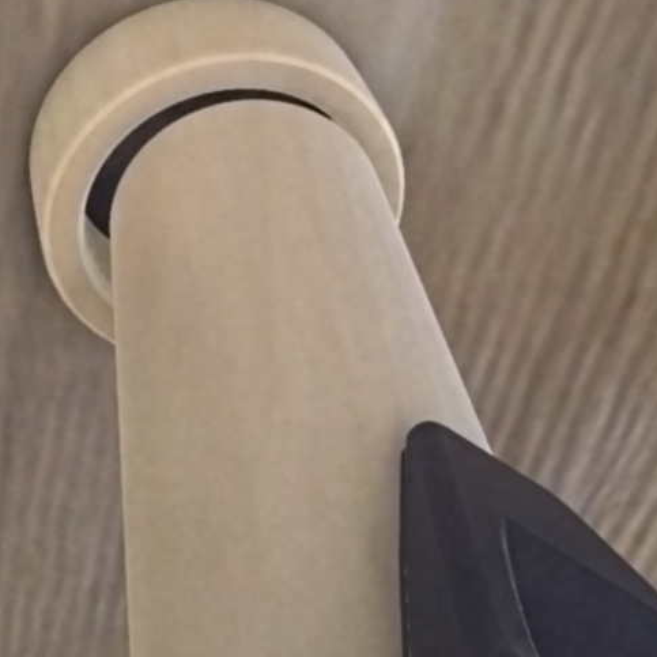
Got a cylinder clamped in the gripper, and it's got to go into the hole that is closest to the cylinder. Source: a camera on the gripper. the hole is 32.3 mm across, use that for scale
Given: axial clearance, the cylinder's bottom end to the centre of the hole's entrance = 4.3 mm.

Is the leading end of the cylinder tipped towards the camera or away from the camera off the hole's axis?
Away
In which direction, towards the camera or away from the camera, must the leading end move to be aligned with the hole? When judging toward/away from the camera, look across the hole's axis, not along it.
Away
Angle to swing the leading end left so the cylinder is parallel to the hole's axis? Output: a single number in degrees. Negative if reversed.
+5
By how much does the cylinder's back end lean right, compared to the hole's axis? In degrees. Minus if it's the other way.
-5
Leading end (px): [247, 223]
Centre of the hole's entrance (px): [230, 221]
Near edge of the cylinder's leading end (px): [204, 107]
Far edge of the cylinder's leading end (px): [287, 328]
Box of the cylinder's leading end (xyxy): [109, 99, 382, 336]
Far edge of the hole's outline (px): [272, 326]
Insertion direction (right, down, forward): [-0.25, -0.50, 0.83]
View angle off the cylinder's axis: 31°
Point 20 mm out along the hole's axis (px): [273, 332]
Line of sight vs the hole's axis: 37°
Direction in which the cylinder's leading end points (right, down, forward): [-0.14, -0.45, 0.88]
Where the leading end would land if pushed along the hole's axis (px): [239, 201]
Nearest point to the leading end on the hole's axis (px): [239, 242]
